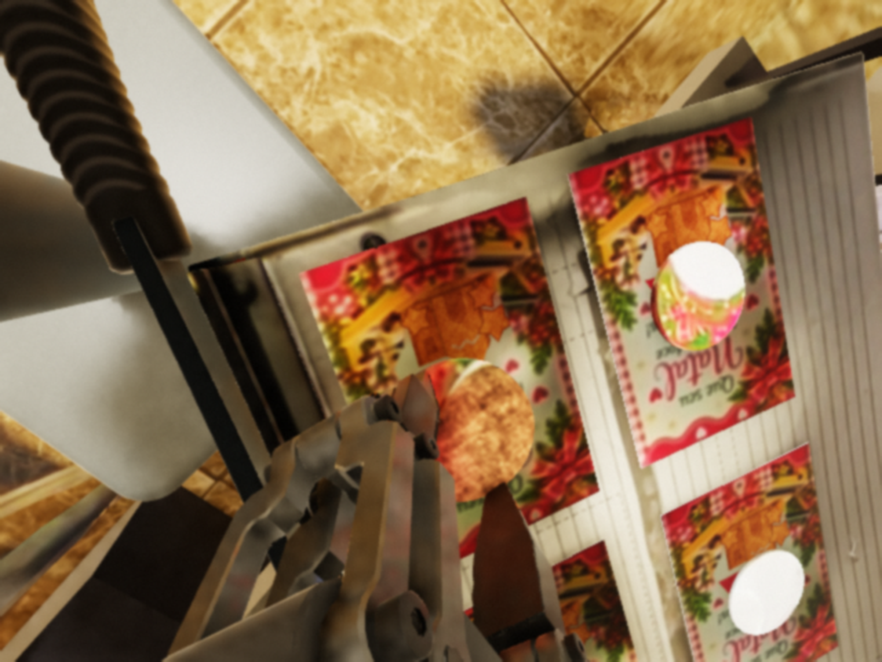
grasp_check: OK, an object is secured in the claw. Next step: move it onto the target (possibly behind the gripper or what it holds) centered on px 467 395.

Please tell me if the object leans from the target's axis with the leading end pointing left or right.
right
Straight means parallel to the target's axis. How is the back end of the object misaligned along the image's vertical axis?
Tilted down
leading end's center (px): [459, 429]
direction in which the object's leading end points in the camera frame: [-0.13, -0.20, 0.97]
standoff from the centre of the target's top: 38 mm
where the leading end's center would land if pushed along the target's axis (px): [433, 398]
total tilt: 8°
